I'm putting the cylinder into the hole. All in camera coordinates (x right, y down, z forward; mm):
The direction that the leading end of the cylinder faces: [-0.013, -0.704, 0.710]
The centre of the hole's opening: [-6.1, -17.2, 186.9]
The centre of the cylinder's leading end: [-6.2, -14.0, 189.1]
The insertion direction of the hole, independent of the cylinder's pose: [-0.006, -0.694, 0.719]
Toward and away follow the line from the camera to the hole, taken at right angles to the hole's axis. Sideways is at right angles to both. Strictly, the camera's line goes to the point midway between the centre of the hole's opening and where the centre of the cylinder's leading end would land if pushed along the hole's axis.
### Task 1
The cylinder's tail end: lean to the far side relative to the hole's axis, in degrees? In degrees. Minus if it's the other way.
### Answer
1
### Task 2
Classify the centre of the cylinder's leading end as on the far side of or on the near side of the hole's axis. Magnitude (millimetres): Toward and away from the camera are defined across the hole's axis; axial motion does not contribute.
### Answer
far side, 4 mm
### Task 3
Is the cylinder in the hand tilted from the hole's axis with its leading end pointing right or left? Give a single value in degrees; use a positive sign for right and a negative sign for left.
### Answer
0
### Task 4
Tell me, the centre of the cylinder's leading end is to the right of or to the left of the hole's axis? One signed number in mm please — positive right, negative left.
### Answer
0
